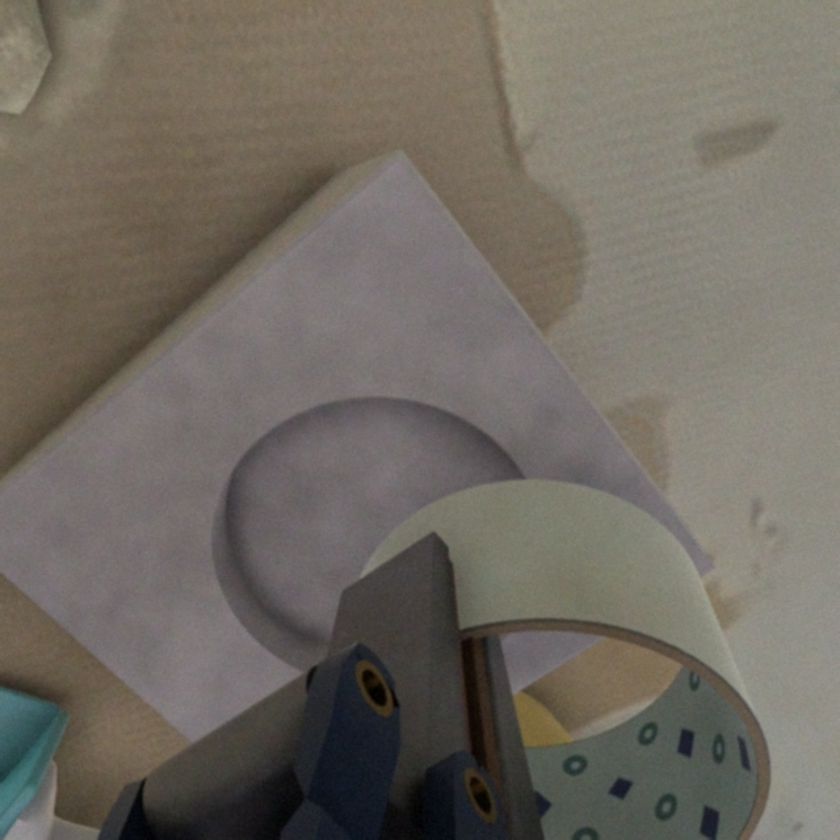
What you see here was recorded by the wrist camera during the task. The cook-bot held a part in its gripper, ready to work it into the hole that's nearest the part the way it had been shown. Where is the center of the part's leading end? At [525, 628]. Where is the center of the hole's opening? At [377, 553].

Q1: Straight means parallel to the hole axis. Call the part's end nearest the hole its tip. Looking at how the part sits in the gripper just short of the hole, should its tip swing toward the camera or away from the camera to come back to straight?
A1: Its tip should swing 6° away from the camera.
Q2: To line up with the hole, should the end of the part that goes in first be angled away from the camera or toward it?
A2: away
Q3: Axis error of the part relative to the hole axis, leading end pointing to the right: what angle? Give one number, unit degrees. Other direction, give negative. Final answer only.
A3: +3
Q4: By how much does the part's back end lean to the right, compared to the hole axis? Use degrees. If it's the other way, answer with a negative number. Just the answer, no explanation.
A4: -3
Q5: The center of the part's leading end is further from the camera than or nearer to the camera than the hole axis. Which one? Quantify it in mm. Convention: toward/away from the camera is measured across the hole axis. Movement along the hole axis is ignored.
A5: Further, 6 mm
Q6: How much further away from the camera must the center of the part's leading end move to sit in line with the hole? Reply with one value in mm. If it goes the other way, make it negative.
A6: -6
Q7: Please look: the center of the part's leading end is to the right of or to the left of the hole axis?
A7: Right
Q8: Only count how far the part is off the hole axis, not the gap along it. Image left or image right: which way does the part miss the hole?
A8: Image right
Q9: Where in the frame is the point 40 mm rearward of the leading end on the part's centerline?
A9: [538, 774]
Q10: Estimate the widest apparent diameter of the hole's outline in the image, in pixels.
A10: 332 px
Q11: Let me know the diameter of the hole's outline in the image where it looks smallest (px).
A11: 290 px
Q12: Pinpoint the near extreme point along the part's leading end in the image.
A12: [525, 477]
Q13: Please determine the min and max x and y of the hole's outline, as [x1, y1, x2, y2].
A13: [211, 397, 543, 688]
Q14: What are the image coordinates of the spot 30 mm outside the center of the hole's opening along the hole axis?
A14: [370, 620]
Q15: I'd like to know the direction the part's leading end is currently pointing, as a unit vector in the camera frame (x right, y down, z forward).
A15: [0.06, -0.44, 0.89]
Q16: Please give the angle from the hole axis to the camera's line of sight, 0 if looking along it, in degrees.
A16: 30 deg
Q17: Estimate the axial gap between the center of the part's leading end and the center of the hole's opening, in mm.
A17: 27 mm
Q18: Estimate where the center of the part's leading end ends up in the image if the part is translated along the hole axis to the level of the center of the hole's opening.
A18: [513, 568]
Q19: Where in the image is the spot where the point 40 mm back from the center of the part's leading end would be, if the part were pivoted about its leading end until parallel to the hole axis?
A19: [551, 758]
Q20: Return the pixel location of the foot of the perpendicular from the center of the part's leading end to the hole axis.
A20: [371, 612]
